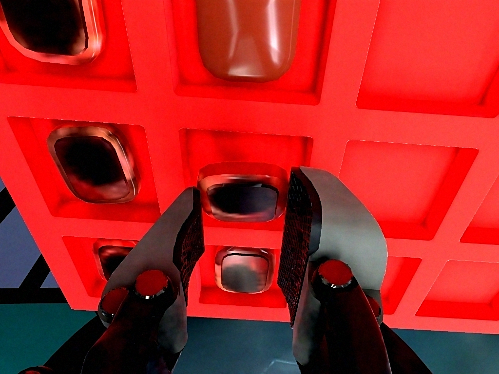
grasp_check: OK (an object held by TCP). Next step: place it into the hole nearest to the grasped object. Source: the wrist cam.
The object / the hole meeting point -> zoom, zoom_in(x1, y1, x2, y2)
zoom_in(50, 0, 350, 300)
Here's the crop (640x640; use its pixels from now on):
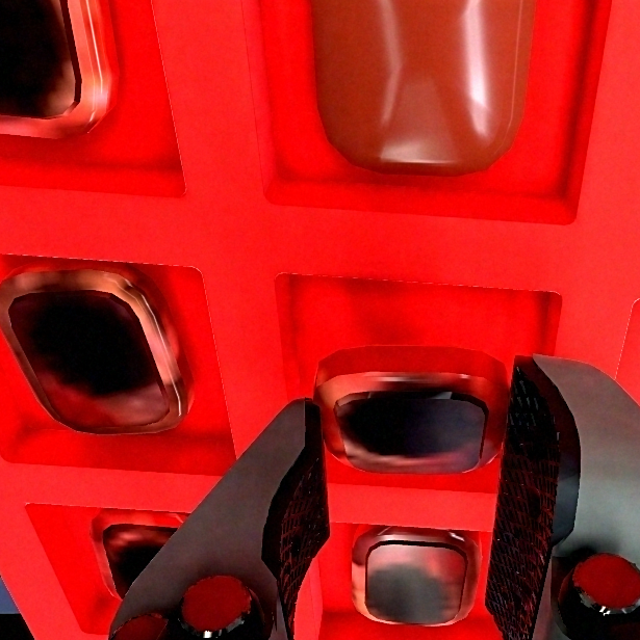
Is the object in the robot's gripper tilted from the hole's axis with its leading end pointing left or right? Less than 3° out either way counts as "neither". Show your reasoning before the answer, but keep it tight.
Leading end at (413, 392)
10 mm back along its center line: (412, 442)
If it were straight, that would be at (411, 428)
The difference has a component of 1.8 px right
At about 5.8 px/mm, that's 1.8 / 5.8 = 0.3 mm
Its tail end leans asin(0.3 / 10) = 2° that way, so its leading end points left
So: neither
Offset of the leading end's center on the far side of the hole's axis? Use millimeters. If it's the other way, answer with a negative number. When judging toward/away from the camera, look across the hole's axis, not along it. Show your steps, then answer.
Leading end at (413, 392), hole at (416, 397)
Gap along the axis ≈ 9.8 mm
Pushed straight in, it lands at (415, 361)
Its miss has a component of 36.2 px to the near side
Scale that way ≈ 4.1 px/mm
Offset = 36.2 / 4.1 = 8.8 mm
So: -8.8
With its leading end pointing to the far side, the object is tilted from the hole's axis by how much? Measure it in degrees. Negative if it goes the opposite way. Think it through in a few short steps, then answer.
Leading end at (413, 392)
10 mm back along its center line: (412, 442)
If it were straight, that would be at (411, 428)
The difference has a component of 17.9 px to the far side
At about 4.37 px/mm, that's 17.9 / 4.37 = 4.1 mm
Its tail end leans asin(4.1 / 10) = 24° that way, so its leading end points to the near side
So: -24
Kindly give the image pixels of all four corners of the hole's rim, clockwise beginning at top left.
(273, 273), (568, 287), (530, 496), (295, 485)
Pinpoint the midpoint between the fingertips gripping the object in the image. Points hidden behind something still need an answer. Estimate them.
(414, 412)
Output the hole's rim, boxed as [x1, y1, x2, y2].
[273, 273, 568, 496]
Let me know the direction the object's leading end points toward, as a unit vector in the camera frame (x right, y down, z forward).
[0.01, -0.89, 0.46]
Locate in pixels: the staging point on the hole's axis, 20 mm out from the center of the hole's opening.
(412, 467)
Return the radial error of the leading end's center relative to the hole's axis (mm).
8.9 mm
